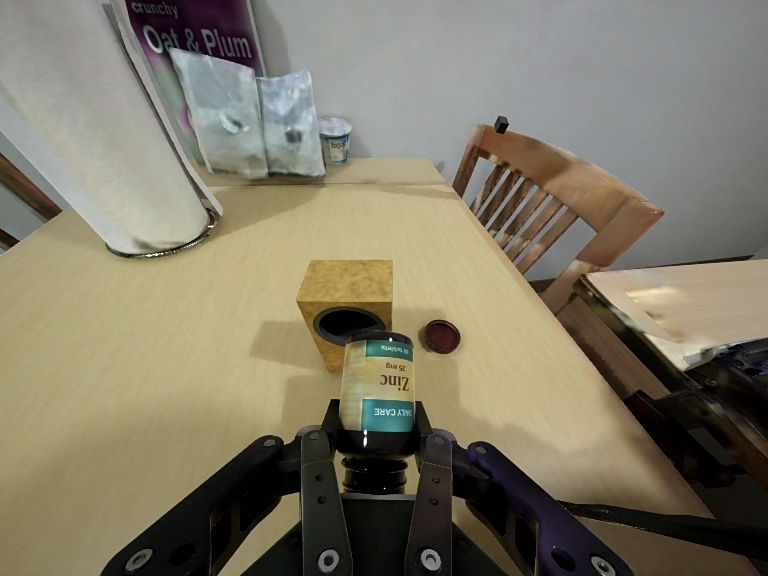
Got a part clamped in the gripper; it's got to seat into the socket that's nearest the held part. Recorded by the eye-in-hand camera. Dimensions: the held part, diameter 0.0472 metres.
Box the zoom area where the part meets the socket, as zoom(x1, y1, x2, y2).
zoom(200, 216, 560, 576)
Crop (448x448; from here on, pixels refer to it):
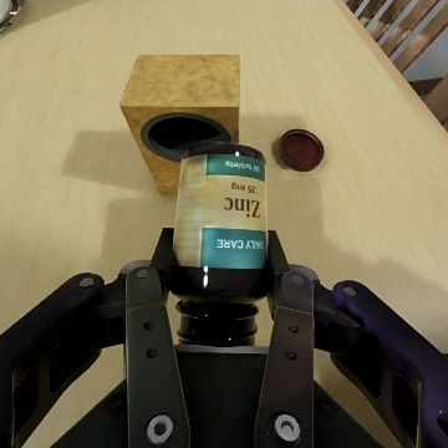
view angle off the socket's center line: 57°
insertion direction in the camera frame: [0.04, -0.73, 0.69]
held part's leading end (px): (224, 153)
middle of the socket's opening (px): (186, 140)
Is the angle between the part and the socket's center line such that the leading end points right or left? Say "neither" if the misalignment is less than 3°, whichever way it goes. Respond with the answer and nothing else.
neither
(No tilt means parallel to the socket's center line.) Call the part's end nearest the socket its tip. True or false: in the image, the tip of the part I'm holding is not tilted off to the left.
False
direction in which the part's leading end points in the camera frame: [0.03, -0.88, 0.47]
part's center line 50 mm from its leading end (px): (220, 253)
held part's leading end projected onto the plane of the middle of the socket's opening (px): (225, 132)
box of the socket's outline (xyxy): [147, 117, 224, 160]
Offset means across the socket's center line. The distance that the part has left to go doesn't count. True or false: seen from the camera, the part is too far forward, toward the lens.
True
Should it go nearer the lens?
No
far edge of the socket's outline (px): (185, 160)
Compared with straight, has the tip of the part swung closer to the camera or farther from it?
closer
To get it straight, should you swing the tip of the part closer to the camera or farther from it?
farther
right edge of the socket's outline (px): (224, 144)
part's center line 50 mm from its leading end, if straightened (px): (218, 249)
